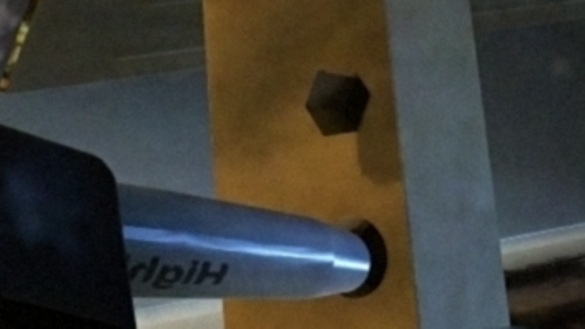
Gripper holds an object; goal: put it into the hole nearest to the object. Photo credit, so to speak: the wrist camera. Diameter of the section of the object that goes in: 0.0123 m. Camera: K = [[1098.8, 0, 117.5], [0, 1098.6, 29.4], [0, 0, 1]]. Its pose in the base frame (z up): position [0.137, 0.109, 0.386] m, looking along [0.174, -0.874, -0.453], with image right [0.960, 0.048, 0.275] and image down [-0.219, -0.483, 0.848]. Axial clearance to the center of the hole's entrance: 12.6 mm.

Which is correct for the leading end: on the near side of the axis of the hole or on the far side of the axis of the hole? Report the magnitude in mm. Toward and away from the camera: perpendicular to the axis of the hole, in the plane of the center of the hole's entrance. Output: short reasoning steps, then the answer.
Leading end at (345, 261), hole at (351, 256)
Gap along the axis ≈ 12.6 mm
Pushed straight in, it lands at (389, 261)
Its miss has a component of 37.1 px to the near side
Scale that way ≈ 5.15 px/mm
Offset = 37.1 / 5.15 = 7.2 mm
So: Near side, 7.2 mm
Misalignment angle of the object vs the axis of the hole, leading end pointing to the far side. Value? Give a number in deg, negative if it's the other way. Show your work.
If it were straight, the object would be seen about 34° from end-on
It's seen about 35° from end-on
Its rear end leans 35 - 34 = 1° to the far side, so its leading end points to the near side
So: -1
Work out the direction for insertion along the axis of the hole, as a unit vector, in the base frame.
[0.77, -0.64, 0.00]
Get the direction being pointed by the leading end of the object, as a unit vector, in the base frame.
[0.76, -0.64, 0.06]
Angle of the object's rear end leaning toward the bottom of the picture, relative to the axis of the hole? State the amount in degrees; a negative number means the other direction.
-4
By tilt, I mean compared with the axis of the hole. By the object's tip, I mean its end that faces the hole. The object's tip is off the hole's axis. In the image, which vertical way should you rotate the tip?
Up
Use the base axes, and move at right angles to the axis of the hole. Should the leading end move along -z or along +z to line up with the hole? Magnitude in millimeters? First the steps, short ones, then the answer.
Move toward the bottom of the picture ≈ -0.8 mm, along [-0.24, -0.29, 0.93]
Move to the far side ≈ 7.2 mm, along [-0.59, -0.71, -0.38]
z: -0.8 × 0.93 + 7.2 × -0.38 = -3.5 mm
So: -z, 3.5 mm
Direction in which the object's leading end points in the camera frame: [0.72, 0.20, 0.67]
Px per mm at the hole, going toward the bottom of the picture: 6.0
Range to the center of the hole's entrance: 19.5 cm
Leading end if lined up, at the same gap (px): (307, 257)
